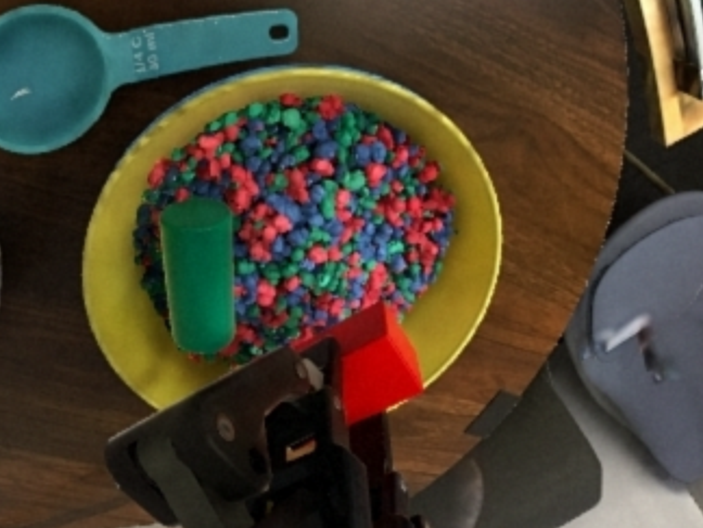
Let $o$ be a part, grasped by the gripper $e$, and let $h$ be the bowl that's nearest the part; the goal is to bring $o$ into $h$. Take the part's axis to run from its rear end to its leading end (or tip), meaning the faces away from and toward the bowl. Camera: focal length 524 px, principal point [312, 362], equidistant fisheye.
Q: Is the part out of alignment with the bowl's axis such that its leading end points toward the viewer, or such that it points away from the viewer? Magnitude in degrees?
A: 11° away
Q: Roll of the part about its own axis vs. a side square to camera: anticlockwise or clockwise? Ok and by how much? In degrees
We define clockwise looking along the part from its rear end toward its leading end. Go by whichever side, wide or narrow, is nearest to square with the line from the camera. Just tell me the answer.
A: 33° anticlockwise
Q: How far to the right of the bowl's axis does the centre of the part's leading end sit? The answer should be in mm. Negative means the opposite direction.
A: 4.2
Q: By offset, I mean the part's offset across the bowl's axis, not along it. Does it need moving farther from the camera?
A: No.
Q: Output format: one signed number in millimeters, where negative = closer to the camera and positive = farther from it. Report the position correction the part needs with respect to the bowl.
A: -28.6
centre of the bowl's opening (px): [304, 289]
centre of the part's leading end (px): [337, 357]
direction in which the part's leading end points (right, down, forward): [0.05, -0.56, 0.83]
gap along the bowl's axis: 13.6 mm
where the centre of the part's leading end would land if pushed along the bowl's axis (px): [331, 337]
